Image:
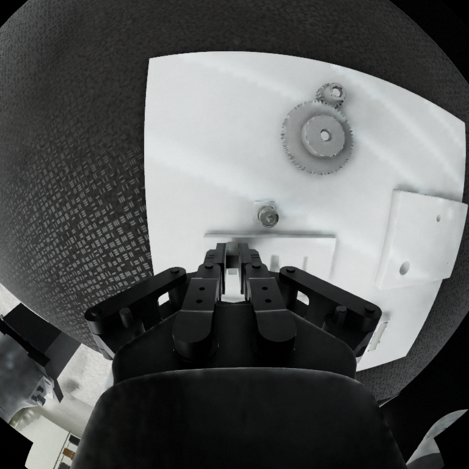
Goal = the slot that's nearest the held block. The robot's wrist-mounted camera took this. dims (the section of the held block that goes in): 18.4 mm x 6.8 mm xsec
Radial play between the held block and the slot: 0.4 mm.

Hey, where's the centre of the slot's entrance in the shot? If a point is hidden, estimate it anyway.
(232, 264)

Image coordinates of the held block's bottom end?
(232, 252)

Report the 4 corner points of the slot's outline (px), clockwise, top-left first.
(228, 254), (237, 254), (236, 274), (228, 274)

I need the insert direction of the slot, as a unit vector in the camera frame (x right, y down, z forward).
[-0.01, -0.30, 0.95]

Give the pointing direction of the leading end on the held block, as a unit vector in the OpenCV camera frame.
[-0.01, -0.18, 0.98]

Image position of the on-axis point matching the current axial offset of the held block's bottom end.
(232, 266)

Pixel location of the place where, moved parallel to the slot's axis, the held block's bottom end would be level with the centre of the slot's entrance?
(232, 251)

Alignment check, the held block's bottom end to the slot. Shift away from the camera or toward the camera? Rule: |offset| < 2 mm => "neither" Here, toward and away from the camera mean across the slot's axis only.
Away

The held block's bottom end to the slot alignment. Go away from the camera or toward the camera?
Away

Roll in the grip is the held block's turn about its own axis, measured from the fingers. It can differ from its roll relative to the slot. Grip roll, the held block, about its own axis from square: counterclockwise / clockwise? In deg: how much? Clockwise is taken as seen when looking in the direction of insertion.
0 deg

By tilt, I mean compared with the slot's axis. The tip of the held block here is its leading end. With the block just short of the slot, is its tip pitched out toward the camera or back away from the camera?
Back away from the camera

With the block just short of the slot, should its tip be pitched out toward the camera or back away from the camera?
Out toward the camera
